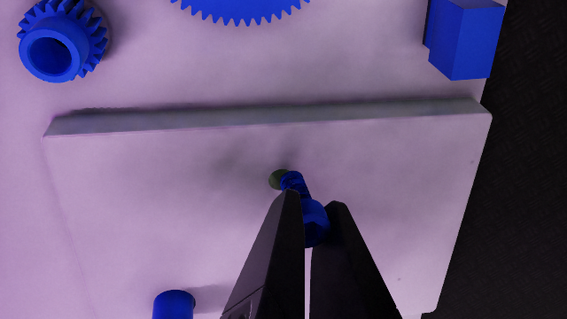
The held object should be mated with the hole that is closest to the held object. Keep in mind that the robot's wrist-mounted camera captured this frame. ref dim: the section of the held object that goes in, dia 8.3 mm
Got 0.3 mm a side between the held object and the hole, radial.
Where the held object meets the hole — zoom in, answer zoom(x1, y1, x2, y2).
zoom(220, 140, 330, 250)
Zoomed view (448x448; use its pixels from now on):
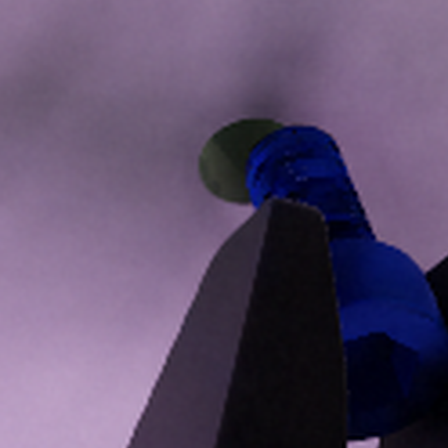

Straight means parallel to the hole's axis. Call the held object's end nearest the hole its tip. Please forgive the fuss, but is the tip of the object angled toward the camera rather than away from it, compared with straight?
No

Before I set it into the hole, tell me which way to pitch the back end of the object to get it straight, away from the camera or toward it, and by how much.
Away from the camera by 2°

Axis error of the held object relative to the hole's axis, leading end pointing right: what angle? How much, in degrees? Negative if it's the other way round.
-2

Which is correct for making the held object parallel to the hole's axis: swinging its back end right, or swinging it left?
Left

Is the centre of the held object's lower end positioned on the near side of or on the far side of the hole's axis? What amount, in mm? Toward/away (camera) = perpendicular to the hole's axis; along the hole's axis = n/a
3 mm to the near side

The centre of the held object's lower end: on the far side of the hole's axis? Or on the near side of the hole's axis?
Near side

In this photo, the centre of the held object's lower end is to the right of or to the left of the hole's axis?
Right
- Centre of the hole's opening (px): (251, 162)
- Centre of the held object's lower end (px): (291, 163)
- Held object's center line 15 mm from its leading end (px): (325, 268)
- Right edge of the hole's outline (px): (302, 150)
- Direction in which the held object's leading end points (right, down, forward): [-0.16, -0.50, 0.85]
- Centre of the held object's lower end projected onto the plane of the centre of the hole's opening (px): (282, 129)
